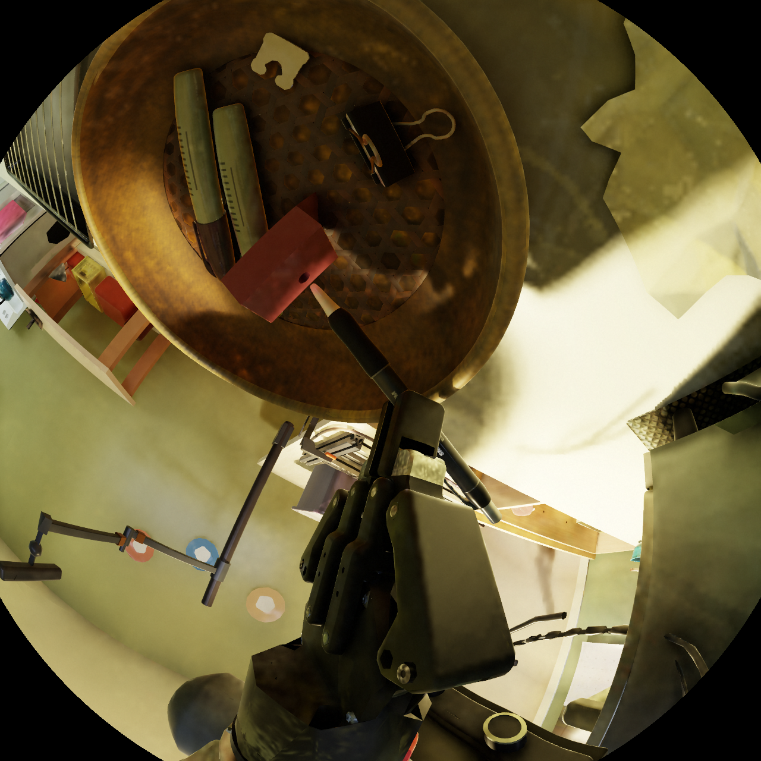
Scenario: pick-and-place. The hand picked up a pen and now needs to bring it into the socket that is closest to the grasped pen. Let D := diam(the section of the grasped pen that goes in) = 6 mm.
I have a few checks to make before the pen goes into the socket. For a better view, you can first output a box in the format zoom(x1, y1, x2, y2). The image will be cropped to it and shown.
zoom(260, 230, 360, 330)
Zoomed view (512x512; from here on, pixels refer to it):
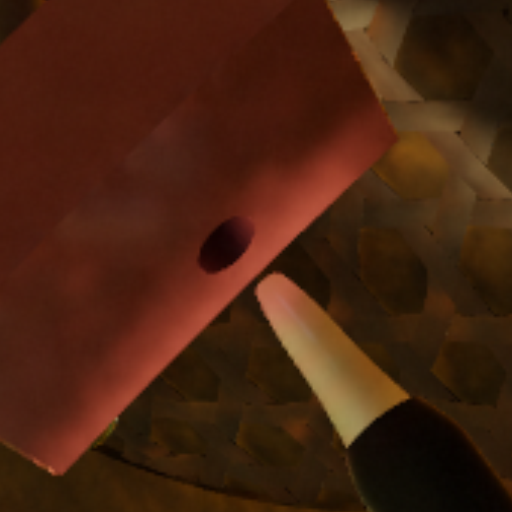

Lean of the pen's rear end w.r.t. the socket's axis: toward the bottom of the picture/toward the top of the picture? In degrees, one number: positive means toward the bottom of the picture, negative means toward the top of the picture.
+7

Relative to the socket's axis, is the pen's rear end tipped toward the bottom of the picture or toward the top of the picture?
Down

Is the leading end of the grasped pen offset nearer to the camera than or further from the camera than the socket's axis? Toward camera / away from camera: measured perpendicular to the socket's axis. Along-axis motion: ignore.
Nearer

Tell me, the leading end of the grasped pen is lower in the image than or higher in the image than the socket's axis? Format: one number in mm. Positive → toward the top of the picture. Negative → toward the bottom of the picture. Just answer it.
+0.1

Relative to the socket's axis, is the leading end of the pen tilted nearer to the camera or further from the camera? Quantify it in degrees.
Nearer, 10°
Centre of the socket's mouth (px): (226, 244)
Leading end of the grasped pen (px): (267, 282)
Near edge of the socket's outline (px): (212, 231)
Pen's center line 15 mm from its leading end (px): (366, 407)
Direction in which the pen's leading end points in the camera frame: [-0.62, -0.78, -0.04]
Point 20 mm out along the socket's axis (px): (364, 376)
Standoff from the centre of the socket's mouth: 7.3 mm
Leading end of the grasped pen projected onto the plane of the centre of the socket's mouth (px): (218, 235)
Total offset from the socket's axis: 2.1 mm
